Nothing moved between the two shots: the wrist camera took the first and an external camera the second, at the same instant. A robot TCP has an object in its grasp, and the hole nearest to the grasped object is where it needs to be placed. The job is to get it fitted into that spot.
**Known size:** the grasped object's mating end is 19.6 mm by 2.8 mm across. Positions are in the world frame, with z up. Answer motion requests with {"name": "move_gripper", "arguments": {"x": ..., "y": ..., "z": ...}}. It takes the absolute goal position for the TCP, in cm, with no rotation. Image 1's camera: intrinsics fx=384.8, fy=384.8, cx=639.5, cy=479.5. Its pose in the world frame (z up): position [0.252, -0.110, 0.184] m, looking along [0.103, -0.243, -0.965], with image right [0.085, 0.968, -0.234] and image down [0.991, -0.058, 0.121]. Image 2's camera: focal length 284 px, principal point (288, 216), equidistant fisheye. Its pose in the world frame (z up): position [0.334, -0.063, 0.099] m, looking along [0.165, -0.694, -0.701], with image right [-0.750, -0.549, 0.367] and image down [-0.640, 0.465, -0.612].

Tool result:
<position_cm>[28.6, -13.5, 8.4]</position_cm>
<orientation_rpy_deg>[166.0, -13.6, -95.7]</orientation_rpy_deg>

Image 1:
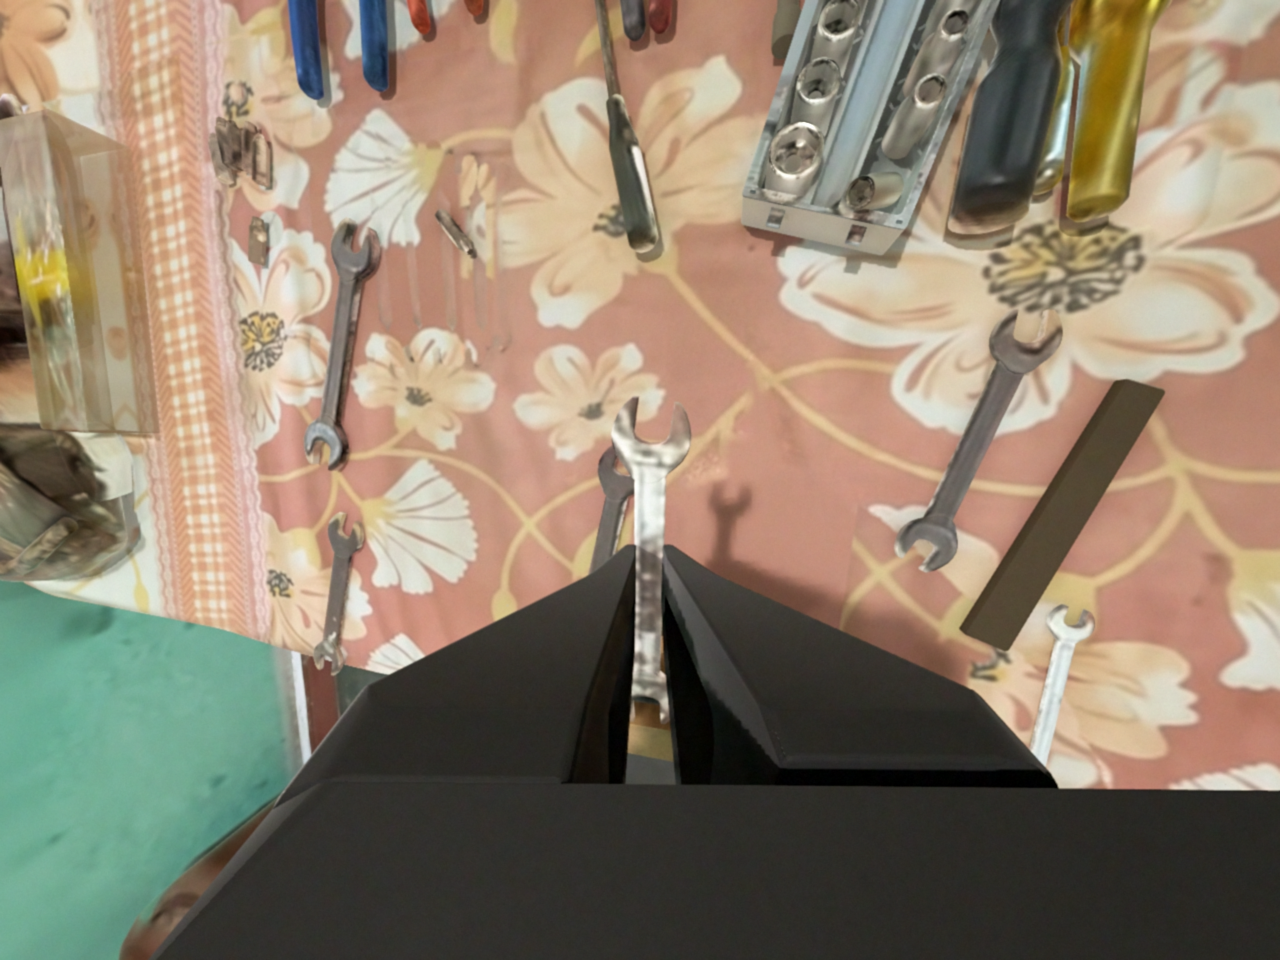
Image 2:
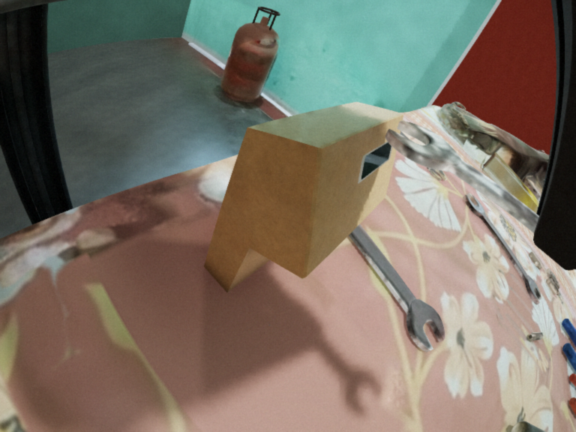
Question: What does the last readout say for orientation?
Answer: [166.0, -13.6, -95.7]

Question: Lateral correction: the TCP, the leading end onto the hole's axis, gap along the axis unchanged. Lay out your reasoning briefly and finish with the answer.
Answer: Now at [28.6, -13.5, 8.4]
Move by [-0.5, -0.3, -1.0]
x: 28.6 - 0.5 = 28.1
y: -13.5 - 0.3 = -13.8
z: 8.4 - 1.0 = 7.4
Final answer: {"name": "move_gripper", "arguments": {"x": 28.1, "y": -13.8, "z": 7.4}}
